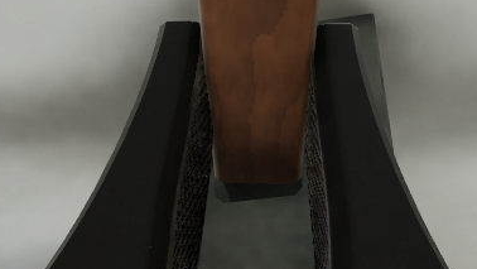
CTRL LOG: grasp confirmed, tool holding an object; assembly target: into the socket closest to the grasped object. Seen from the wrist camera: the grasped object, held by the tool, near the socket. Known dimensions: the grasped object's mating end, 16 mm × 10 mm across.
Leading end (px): (258, 162)
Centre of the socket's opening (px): (257, 172)
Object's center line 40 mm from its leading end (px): (258, 48)
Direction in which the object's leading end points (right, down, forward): [0.07, 0.44, 0.89]
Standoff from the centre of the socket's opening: 1.1 cm
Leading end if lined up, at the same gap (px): (249, 149)
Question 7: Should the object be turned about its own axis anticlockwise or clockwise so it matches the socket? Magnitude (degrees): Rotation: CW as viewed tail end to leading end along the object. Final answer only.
Anticlockwise, 4.9 deg
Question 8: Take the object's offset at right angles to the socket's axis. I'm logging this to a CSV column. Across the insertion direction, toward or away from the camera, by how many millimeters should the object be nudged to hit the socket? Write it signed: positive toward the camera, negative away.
-3
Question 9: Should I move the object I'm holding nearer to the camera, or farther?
I should move it farther.
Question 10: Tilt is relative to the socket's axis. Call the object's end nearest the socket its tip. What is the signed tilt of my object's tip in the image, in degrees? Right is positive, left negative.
-7.9°
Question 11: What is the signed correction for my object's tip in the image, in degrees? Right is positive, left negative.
7.9°
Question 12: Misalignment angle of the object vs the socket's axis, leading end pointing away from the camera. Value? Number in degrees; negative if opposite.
3.6
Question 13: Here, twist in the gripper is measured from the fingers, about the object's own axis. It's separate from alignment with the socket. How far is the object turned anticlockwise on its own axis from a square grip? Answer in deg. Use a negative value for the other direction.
0.3
